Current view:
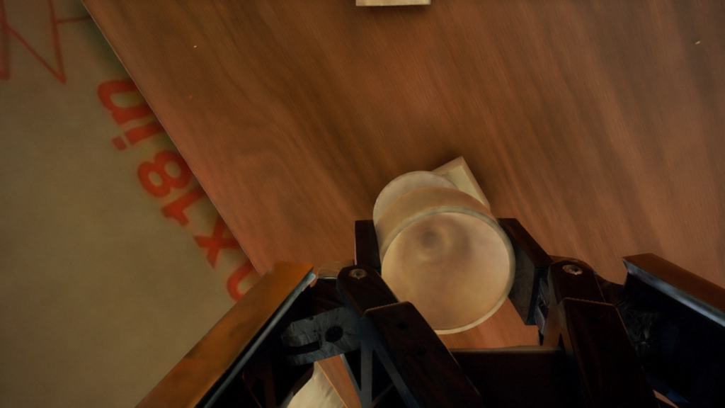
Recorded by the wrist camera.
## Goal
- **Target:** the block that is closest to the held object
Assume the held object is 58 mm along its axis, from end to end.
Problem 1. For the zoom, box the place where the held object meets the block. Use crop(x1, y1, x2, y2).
crop(290, 120, 530, 360)
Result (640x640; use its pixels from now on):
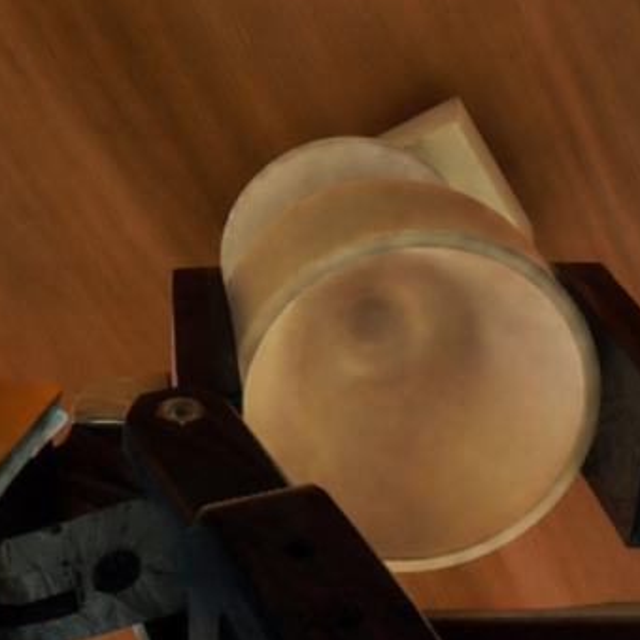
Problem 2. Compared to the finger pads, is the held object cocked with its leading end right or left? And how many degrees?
0 degrees
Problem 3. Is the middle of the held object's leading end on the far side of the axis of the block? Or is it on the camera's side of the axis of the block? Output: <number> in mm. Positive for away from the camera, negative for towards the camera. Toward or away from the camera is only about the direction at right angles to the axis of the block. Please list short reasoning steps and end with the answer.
Leading end at x=343, y=254, block at x=420, y=228
Gap along the axis ≈ 10.3 mm
Pushed straight on, it lands at x=348, y=230
Its miss has a component of 12.3 px away from the camera
Scale that way ≈ 5.27 px/mm
Offset = 12.3 / 5.27 = 2.3 mm
Final answer: 2.3
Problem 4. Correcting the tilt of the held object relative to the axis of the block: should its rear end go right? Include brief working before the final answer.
Leading end at x=343, y=254
50 mm back along its center line: x=402, y=384
If it were straight, that would be at x=309, y=411
The difference has a component of 88.4 px right
At about 7.84 px/mm, that's 88.4 / 7.84 = 11.3 mm
Its rear end leans asin(11.3 / 50) = 13° that way, so its leading end points left
Final answer: no
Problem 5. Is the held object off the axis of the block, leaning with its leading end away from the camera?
yes
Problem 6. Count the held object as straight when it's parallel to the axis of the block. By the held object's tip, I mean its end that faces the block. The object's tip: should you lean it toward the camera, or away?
toward
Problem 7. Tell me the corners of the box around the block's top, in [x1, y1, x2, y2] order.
[305, 118, 538, 329]
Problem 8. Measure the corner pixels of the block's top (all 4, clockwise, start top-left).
x=305, y=196, x=456, y=118, x=538, y=261, x=388, y=329
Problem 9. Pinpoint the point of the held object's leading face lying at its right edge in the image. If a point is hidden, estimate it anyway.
x=464, y=263
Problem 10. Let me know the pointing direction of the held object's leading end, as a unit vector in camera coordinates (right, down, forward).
[-0.03, -0.31, 0.95]
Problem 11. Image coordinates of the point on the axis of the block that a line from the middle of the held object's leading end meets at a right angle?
x=418, y=252
